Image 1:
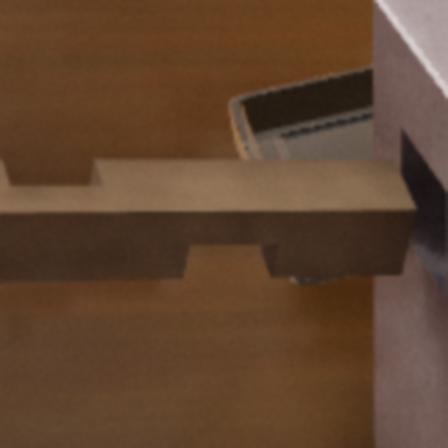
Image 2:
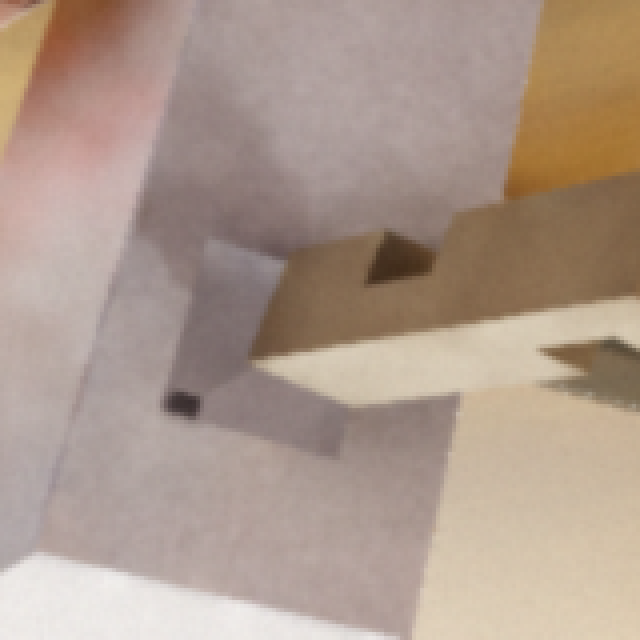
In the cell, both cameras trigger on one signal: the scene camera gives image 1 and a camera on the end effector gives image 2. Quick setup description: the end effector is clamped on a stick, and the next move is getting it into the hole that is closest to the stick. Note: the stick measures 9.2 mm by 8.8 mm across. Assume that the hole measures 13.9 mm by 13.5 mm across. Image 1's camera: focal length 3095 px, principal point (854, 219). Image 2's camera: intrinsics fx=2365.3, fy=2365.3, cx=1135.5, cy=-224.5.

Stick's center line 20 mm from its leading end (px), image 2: (457, 303)

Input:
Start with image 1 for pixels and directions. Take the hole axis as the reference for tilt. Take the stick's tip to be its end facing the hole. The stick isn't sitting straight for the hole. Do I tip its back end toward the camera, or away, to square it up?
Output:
Away

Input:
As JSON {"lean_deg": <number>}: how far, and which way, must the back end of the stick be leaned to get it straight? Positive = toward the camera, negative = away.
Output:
{"lean_deg": -2}
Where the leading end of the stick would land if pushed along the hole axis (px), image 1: (415, 213)

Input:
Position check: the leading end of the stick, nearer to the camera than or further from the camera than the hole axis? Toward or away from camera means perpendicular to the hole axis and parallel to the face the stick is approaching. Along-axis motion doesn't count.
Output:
Further
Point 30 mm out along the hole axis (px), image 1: (151, 268)
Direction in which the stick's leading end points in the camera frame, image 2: [-0.71, 0.24, 0.66]
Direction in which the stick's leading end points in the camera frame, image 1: [0.89, -0.01, 0.46]
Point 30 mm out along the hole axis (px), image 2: (469, 227)
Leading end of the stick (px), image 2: (321, 328)

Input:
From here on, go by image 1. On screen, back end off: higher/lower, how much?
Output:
Higher, 11°
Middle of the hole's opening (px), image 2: (273, 348)

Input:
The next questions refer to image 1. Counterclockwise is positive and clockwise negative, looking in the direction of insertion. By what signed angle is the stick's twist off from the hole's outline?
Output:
-4°

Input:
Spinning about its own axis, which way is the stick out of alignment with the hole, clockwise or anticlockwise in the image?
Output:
It's out clockwise.
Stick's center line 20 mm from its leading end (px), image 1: (216, 219)
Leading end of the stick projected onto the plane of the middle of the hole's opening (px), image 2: (308, 336)
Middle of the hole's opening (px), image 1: (424, 212)
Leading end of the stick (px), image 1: (397, 217)
